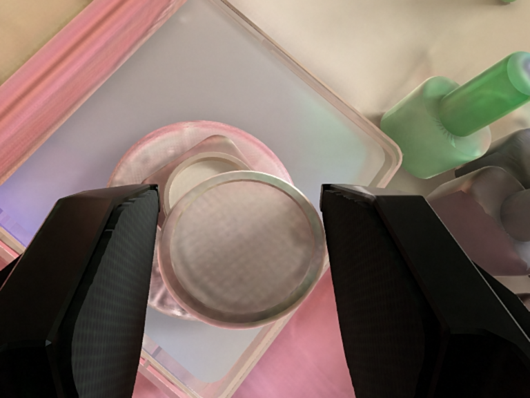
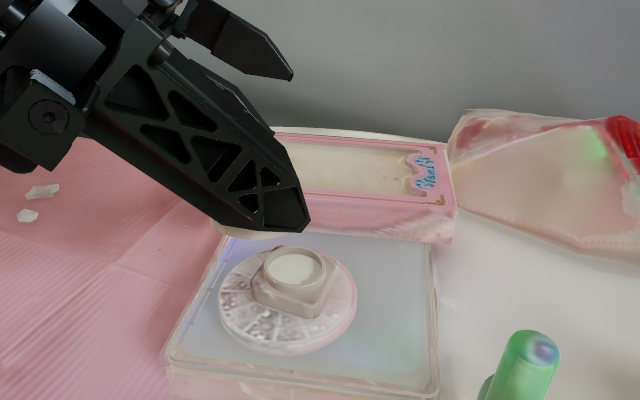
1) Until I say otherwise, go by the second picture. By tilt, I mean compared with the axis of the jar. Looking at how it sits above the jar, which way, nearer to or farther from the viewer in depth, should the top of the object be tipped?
Toward the viewer

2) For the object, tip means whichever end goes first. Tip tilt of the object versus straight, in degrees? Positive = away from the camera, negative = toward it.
-11°

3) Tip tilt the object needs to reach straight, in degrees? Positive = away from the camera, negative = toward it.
+11°

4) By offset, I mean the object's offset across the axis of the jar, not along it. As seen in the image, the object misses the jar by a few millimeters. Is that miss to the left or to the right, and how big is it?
To the left, 15 mm

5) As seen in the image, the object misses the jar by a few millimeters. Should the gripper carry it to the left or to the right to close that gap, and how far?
To the right, 15 mm

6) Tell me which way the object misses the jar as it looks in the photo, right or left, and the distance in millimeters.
Left, 15 millimeters

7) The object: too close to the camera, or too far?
Too close

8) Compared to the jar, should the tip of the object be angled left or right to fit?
Right.
